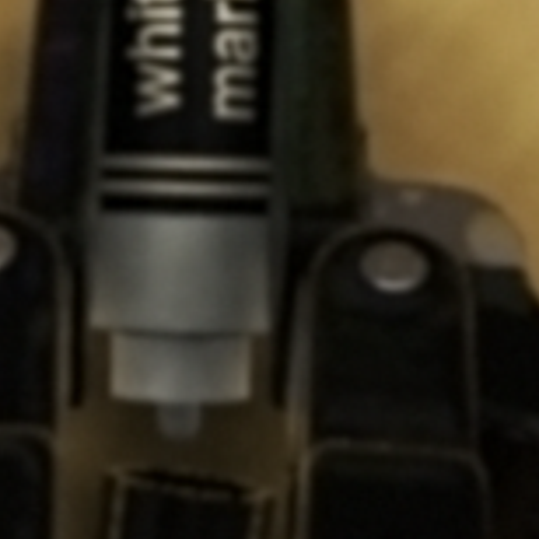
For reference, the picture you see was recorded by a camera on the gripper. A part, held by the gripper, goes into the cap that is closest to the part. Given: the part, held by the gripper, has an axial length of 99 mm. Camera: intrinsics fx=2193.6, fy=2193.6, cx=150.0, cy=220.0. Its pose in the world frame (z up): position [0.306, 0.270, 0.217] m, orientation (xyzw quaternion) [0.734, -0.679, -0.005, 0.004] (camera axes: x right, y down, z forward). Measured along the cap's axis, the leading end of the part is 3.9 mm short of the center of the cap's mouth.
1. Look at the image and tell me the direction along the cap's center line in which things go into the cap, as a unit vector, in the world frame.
[-1.00, 0.06, 0.00]
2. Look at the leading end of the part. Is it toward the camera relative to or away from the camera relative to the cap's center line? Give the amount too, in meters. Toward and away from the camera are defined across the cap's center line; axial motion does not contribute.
Hard to tell from this view: somewhere between 0.0040 m toward and 0.0080 m away. A closer look or another angle would help.
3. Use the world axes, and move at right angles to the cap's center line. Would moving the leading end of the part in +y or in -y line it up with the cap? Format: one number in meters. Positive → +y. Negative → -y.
-0.0016
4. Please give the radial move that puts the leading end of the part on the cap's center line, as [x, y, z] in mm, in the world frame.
[-0.1, -1.6, -1.7]
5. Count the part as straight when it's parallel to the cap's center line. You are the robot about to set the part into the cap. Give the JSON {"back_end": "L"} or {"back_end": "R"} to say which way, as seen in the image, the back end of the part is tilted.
{"back_end": "L"}
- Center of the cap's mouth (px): [189, 481]
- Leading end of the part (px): [178, 440]
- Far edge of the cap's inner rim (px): [190, 473]
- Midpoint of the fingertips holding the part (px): [190, 45]
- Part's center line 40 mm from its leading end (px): [189, 14]
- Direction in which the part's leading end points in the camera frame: [-0.03, 1.00, 0.01]
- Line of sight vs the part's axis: 84°
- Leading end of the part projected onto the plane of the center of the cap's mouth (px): [172, 481]
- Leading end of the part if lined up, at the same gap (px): [195, 441]
